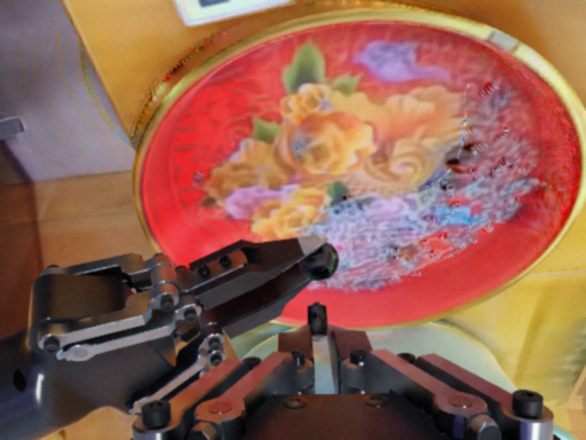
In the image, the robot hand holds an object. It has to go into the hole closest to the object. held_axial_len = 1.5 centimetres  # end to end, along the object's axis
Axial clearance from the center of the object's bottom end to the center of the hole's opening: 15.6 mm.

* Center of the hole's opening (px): (319,273)
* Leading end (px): (316,302)
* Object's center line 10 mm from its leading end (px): (317,325)
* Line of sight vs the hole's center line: 54 degrees
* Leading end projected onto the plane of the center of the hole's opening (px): (315,272)
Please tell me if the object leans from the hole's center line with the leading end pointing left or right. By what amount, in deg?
1 degree left
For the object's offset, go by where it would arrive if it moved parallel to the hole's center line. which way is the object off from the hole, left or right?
left
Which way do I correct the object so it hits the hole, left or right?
right
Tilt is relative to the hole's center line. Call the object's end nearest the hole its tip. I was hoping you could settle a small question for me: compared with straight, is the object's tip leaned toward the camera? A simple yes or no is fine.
Yes
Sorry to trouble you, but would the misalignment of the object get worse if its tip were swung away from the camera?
No
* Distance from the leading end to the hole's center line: 1.7 mm
